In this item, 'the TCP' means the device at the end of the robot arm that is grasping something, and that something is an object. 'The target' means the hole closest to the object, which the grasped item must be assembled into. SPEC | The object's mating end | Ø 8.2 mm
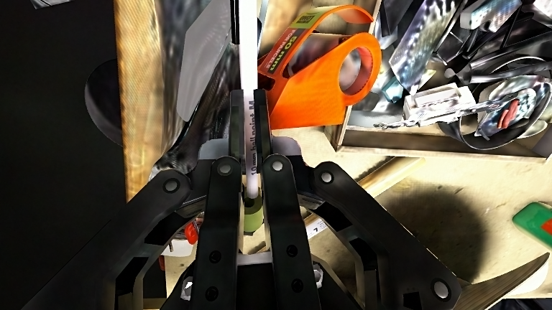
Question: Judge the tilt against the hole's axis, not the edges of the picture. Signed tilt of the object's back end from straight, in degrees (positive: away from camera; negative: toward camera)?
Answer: +3.7°
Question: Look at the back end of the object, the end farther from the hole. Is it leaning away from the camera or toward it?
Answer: Away
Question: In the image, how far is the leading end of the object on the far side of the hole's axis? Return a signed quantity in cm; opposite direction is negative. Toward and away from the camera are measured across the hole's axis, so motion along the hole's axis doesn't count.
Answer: -0.36
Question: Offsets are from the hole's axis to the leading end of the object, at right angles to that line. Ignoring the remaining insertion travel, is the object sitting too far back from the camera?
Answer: No.
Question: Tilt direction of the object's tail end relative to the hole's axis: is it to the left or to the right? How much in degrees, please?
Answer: 0.9 degrees right
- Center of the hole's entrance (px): (248, 202)
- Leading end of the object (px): (252, 194)
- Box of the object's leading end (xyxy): [247, 190, 258, 199]
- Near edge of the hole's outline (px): (248, 207)
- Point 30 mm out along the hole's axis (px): (246, 177)
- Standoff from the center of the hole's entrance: 1.42 cm
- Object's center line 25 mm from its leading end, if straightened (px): (251, 171)
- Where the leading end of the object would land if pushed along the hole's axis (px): (253, 205)
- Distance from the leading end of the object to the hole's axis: 0.49 cm
